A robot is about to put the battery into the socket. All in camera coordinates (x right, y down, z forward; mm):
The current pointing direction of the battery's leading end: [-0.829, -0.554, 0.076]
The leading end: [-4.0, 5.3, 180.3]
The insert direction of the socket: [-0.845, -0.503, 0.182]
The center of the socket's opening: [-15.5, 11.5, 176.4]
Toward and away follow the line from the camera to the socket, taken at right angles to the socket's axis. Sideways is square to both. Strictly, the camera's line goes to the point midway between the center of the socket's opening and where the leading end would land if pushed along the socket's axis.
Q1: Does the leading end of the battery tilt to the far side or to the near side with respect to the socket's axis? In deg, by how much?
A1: Near side, 6°
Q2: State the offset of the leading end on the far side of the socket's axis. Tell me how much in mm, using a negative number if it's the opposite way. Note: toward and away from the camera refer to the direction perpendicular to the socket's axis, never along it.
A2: 4
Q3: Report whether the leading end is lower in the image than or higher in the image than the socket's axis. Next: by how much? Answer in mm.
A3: Higher, 11 mm
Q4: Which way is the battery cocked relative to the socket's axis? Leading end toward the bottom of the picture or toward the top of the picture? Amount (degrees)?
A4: Up, 3°
